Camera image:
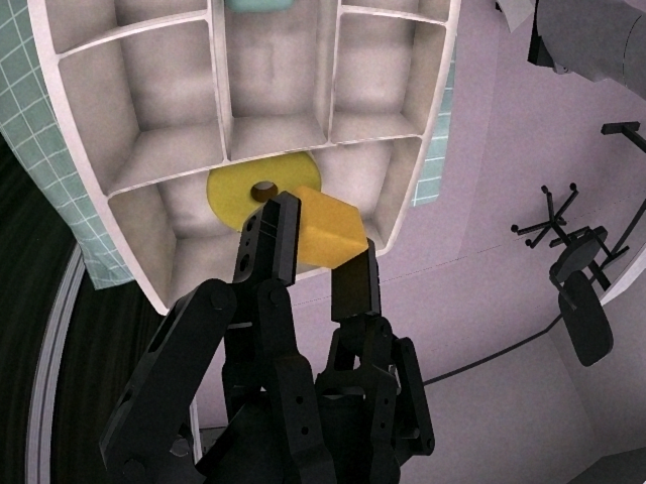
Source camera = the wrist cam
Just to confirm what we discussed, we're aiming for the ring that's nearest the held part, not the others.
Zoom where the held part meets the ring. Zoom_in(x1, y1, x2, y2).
zoom_in(140, 0, 510, 370)
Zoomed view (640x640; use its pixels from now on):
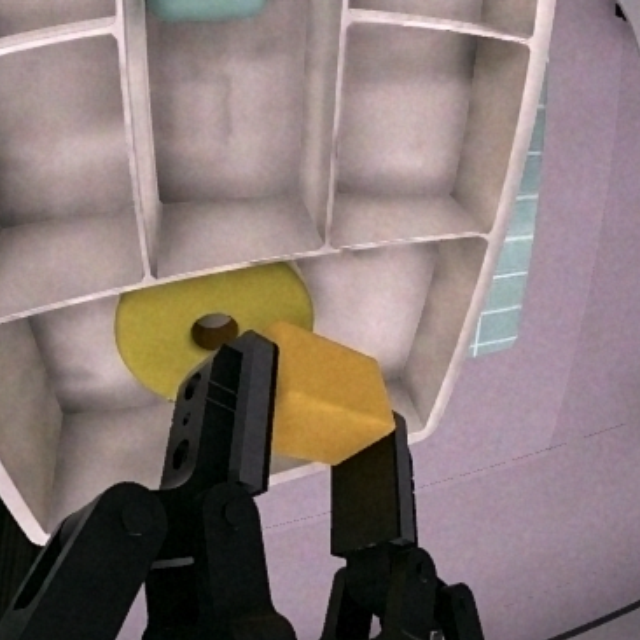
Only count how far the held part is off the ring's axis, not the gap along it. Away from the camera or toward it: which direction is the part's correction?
Away from the camera.
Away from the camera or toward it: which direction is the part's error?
Toward the camera.
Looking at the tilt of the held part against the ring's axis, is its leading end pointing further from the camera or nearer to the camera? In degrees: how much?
Nearer, 14°
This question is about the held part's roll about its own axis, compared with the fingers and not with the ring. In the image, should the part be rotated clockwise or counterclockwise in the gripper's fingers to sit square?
clockwise
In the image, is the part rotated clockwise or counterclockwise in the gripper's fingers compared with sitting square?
counterclockwise
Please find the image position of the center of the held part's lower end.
x=301, y=361
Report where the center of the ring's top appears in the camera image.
x=215, y=336
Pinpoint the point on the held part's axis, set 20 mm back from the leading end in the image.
x=314, y=428
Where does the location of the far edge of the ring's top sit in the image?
x=232, y=405
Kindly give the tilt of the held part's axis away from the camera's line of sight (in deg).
56°
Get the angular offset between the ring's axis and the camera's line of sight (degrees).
38°
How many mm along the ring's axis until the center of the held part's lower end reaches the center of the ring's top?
33 mm
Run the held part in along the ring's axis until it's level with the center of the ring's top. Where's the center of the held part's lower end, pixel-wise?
x=281, y=293
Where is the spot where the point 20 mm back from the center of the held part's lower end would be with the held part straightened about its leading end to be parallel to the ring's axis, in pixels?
x=316, y=416
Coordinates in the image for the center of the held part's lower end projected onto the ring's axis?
x=223, y=409
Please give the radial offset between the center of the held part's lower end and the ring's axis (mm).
26 mm
